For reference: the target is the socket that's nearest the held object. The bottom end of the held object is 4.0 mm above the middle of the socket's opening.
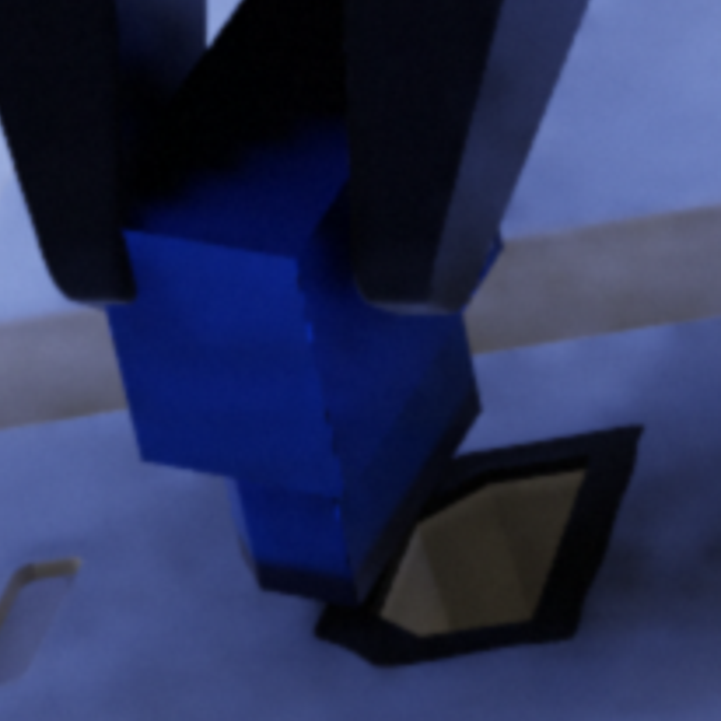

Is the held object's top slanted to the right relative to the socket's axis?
yes

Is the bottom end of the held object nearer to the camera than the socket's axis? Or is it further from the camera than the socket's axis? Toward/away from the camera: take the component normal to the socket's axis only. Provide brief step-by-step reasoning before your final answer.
Lower end at (356, 495), socket at (482, 544)
Gap along the axis ≈ 4.0 mm
Pushed straight in, it lands at (376, 558)
Its miss has a component of 18.9 px further from the camera
Scale that way ≈ 7.94 px/mm
Offset = 18.9 / 7.94 = 2.4 mm
Answer: further

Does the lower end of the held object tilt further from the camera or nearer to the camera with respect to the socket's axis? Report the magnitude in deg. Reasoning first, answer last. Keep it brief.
If it were straight, the held object would be seen about 65° from end-on
It's seen about 49° from end-on
Its top leans 65 - 49 = 16° nearer to the camera, so its lower end points further from the camera
Answer: further, 16°

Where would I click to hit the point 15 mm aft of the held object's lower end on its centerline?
(312, 286)

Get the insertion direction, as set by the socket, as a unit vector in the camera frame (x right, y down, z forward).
[0.23, 0.85, 0.47]

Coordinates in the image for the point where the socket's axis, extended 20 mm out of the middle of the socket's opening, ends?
(382, 224)

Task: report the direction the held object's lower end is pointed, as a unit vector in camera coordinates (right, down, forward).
[0.09, 0.73, 0.68]

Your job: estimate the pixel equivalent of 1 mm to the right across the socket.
18.2
